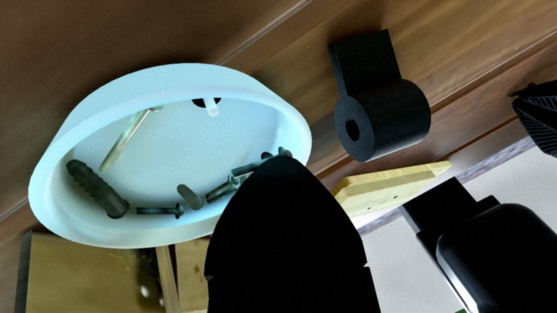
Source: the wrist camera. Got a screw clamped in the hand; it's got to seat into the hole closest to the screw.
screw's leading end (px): (291, 154)
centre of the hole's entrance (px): (352, 129)
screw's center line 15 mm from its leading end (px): (253, 167)
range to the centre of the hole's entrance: 11.2 cm
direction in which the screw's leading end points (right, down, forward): [0.92, -0.31, 0.24]
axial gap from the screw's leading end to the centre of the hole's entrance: 26.5 mm
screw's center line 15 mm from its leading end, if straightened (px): (253, 167)
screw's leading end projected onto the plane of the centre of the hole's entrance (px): (354, 133)
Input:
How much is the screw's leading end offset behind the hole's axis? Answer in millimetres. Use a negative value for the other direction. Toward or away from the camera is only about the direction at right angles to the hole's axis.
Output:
-0.4
